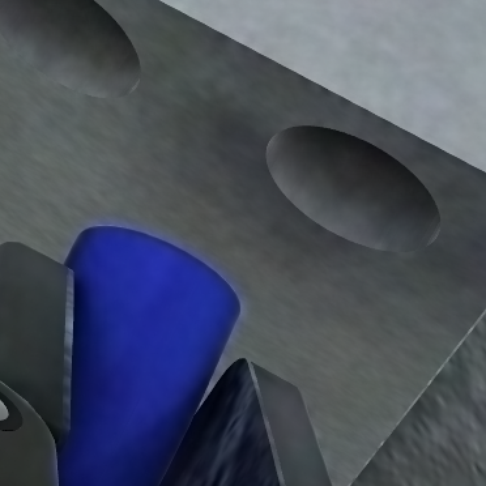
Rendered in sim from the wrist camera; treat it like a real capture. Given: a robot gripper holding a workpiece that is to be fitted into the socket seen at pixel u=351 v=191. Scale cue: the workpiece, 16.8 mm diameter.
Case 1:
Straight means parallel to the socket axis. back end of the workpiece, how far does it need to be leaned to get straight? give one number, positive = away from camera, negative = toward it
-4°

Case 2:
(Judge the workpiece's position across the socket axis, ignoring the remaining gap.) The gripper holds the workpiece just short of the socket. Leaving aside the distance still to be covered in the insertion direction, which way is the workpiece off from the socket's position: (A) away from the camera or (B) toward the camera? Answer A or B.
A

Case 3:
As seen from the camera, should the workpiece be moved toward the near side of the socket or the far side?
near

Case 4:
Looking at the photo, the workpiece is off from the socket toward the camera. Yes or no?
No

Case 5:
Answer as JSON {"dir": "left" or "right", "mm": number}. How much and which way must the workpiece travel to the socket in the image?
{"dir": "right", "mm": 11.2}

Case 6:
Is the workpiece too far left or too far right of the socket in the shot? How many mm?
Left, 11.2 mm

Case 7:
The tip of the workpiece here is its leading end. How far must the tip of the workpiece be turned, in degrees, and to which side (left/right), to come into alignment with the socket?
6 degrees, right
